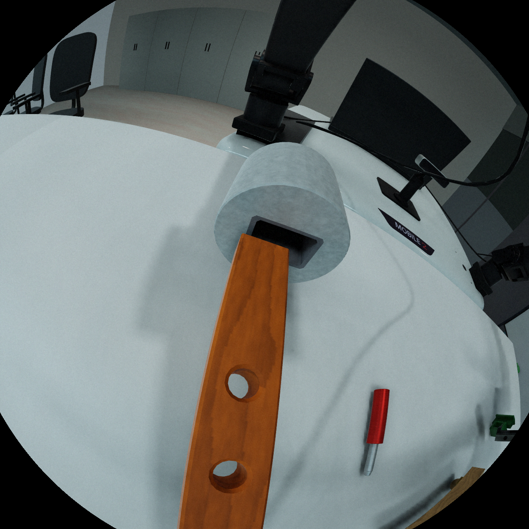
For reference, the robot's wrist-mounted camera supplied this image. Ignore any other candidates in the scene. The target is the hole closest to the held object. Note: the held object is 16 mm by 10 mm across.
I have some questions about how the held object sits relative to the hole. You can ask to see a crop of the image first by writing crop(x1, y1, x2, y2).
crop(70, 160, 380, 470)
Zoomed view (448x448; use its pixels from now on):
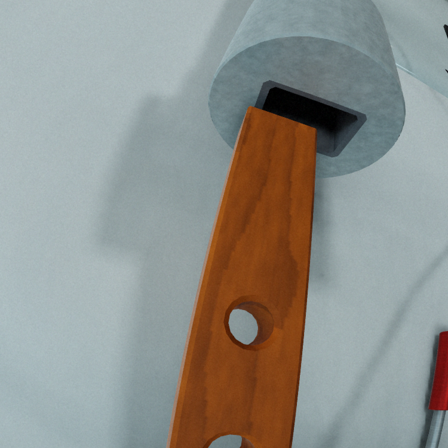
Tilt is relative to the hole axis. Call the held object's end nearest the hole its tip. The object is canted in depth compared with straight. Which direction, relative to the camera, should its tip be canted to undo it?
Toward the camera
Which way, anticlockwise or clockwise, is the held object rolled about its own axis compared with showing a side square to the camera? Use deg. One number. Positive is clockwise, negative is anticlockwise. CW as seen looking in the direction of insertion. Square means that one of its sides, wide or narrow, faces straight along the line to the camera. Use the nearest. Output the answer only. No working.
13
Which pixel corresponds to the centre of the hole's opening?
[304, 123]
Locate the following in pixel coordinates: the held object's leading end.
[277, 130]
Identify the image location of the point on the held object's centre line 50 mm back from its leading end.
[236, 374]
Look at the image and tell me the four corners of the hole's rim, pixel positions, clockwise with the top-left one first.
[271, 85], [360, 117], [331, 154], [254, 129]
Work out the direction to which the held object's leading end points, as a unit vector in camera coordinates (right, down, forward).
[0.11, -0.74, 0.66]
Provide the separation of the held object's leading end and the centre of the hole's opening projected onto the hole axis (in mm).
3.6 mm
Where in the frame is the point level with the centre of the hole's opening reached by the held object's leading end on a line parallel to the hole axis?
[279, 118]
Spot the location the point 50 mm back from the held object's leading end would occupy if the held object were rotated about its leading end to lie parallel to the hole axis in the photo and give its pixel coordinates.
[230, 372]
